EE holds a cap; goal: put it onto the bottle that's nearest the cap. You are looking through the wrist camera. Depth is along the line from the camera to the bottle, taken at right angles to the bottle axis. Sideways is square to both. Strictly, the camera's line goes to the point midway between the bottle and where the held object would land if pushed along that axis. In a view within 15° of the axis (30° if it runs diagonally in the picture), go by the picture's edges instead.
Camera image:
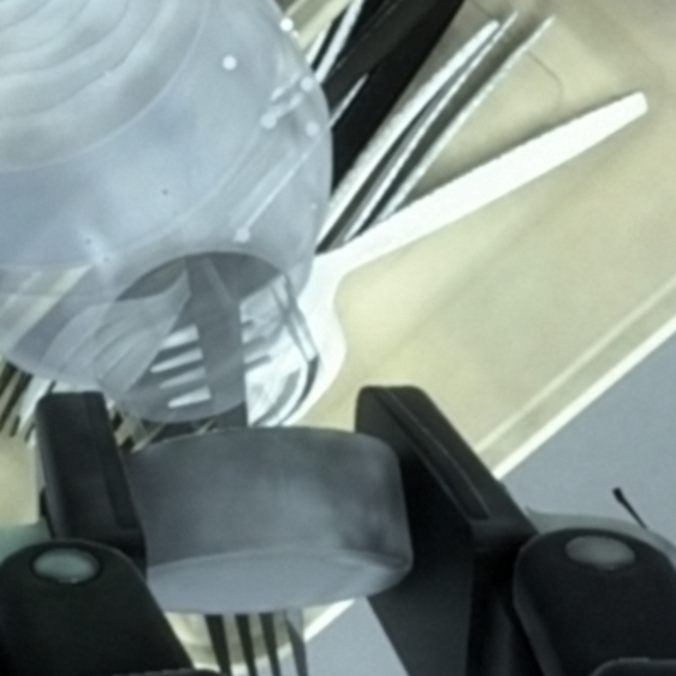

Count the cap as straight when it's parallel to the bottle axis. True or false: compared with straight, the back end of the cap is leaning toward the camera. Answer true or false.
false
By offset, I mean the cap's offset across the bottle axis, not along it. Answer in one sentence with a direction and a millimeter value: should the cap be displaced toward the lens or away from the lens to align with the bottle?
It should be displaced 5 mm away from the lens.
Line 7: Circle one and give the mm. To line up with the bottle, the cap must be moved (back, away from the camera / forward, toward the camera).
Back, away from the camera, 5 mm
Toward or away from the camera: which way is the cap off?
Toward the camera
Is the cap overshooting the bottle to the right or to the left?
left
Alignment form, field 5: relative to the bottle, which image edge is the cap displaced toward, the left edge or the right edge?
Left edge
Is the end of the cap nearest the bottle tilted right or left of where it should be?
right
